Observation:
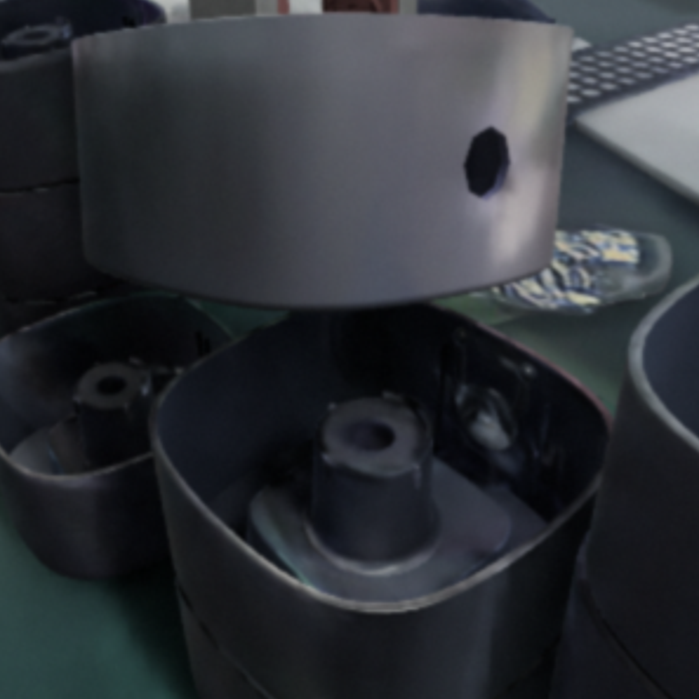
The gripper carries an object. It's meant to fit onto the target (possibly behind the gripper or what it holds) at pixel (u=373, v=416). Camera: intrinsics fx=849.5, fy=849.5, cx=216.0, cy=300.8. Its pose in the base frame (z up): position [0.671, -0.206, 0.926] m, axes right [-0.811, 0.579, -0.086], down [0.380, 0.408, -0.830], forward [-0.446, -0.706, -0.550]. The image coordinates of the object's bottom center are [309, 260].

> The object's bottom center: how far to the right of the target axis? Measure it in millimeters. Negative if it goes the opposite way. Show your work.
Bottom at [309, 260], target at [373, 416]
Gap along the axis ≈ 28.3 mm
Pushed straight on, it lands at [312, 371]
Its miss has a component of 60.4 px to the left
Scale that way ≈ 4.8 px/mm
Offset = 60.4 / 4.8 = 12.6 mm
Answer: -12.6

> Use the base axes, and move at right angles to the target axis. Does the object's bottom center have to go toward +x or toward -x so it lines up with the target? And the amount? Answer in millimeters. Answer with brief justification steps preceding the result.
Move to the right ≈ 12.6 mm, along [-0.74, 0.67, 0.00]
Move away from the viewer ≈ -14.5 mm, along [-0.67, -0.74, 0.00]
x: 12.6 × -0.74 + -14.5 × -0.67 = 0.4 mm
Answer: +x, 0.4 mm

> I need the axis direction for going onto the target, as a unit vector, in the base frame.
[0.00, 0.00, -1.00]

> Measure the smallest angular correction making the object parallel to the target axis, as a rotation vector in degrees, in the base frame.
[-14, 15, 0]

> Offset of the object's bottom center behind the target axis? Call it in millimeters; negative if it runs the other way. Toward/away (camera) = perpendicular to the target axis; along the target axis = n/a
14.5

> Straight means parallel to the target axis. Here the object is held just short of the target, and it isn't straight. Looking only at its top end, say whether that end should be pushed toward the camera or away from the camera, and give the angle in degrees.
Toward the camera, 21°

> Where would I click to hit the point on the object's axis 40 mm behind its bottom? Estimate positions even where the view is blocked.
[311, 52]

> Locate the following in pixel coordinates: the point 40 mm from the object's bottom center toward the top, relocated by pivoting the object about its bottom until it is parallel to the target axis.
[303, 63]

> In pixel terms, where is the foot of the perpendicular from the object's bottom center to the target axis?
[375, 299]

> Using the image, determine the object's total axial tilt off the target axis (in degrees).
21°
